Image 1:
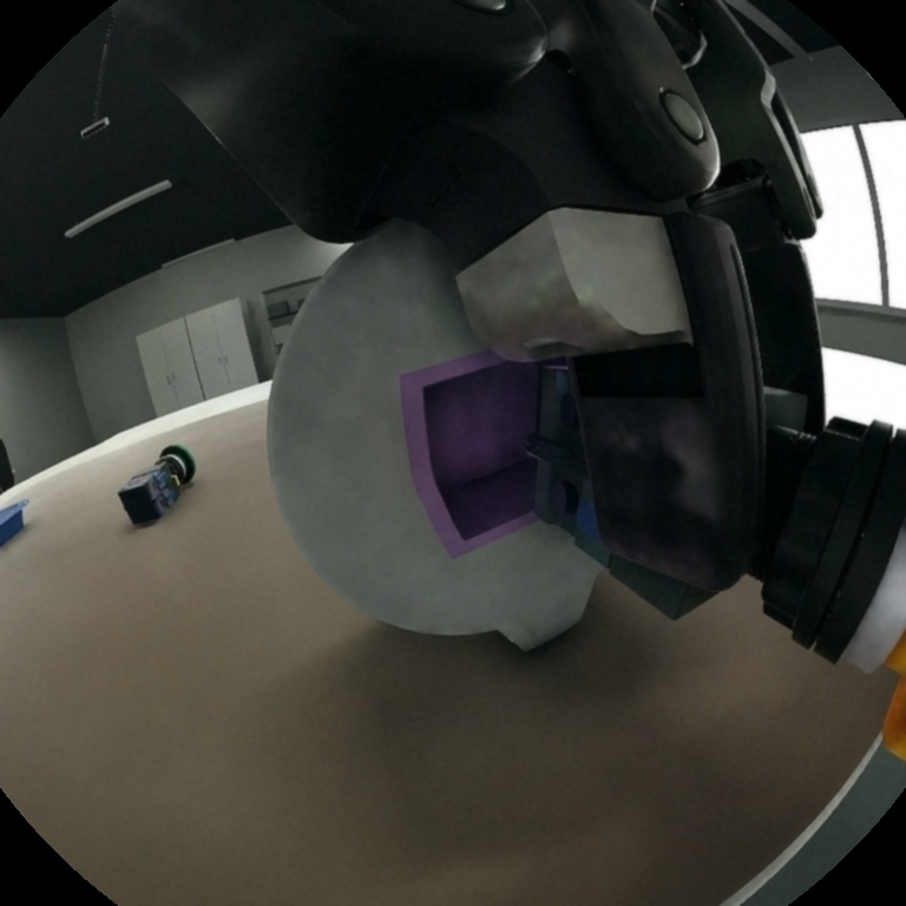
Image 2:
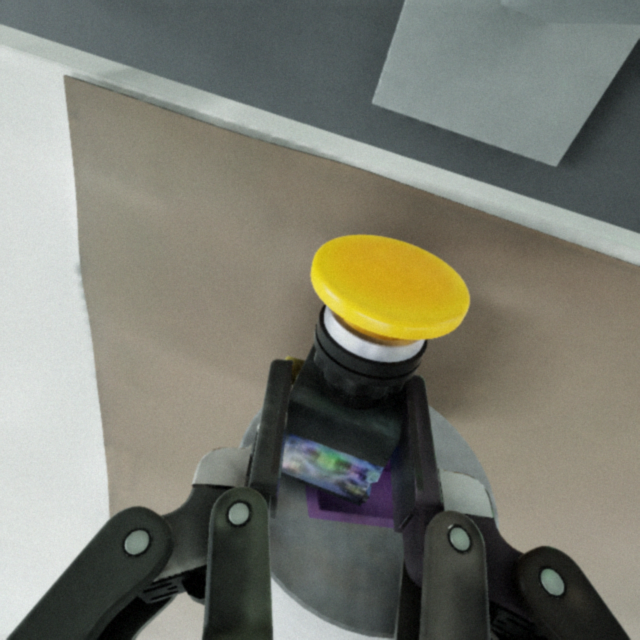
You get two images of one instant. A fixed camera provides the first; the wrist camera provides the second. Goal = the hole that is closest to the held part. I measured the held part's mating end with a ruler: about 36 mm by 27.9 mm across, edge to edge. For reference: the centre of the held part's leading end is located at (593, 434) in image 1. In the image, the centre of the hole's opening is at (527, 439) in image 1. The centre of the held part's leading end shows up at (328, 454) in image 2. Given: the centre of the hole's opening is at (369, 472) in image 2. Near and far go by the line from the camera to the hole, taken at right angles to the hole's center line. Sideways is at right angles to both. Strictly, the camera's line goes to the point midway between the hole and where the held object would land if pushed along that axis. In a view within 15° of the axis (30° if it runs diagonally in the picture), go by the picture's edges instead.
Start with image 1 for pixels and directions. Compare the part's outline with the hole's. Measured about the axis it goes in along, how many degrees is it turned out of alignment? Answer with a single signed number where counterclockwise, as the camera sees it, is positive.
-15 degrees

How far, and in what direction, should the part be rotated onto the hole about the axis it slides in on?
15 degrees counterclockwise

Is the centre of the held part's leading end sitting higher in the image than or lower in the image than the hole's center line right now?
Higher

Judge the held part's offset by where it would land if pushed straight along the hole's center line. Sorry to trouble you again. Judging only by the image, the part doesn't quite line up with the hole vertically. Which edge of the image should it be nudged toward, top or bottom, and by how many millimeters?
Bottom, 5.7 mm

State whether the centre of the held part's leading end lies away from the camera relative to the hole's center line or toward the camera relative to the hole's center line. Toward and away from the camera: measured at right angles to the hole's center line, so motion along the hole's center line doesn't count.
Away

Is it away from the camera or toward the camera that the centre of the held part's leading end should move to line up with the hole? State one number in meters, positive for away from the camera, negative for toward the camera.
-0.0144

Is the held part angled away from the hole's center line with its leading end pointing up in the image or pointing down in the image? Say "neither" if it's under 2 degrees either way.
neither

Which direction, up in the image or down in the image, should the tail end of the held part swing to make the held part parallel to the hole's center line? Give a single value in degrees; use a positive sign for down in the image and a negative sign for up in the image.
0
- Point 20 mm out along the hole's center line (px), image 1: (597, 471)
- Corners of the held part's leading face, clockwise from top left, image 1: (526, 365), (651, 370), (638, 485), (518, 510)
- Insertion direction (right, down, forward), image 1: [-0.36, -0.27, 0.89]
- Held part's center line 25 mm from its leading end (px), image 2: (343, 410)
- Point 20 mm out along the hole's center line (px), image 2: (385, 439)
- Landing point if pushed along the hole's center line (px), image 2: (327, 456)
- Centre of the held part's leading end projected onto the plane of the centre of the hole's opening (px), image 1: (589, 433)
